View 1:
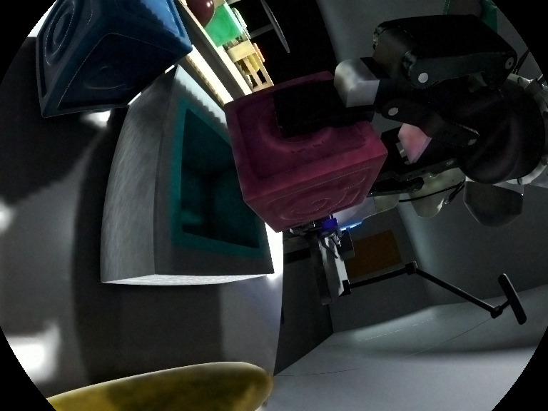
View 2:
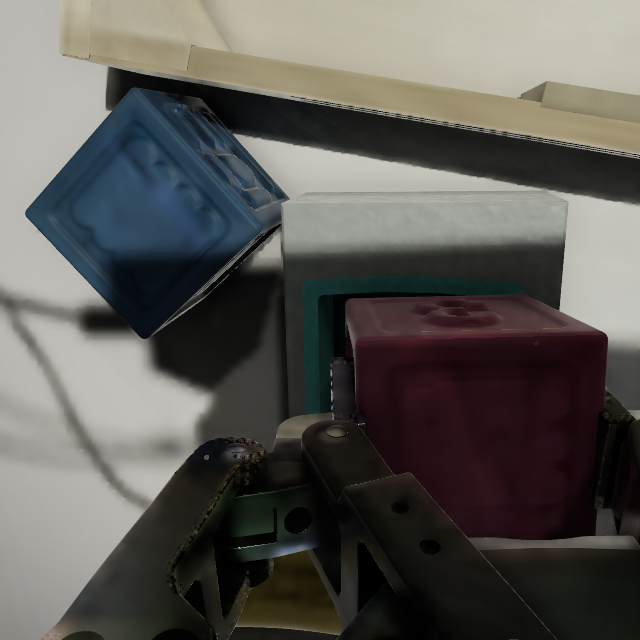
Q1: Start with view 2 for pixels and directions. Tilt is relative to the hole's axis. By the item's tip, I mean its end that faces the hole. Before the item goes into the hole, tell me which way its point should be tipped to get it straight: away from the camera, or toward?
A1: Toward

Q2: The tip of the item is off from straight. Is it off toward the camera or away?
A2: away

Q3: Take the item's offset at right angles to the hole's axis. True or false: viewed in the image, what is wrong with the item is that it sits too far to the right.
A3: True

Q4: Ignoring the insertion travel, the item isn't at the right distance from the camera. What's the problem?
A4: It's too close to the camera.

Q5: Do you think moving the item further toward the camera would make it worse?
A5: Yes

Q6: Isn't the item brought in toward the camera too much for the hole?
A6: Yes

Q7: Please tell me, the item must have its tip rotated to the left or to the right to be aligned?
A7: To the right.

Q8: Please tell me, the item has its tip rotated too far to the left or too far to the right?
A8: Too far to the left.
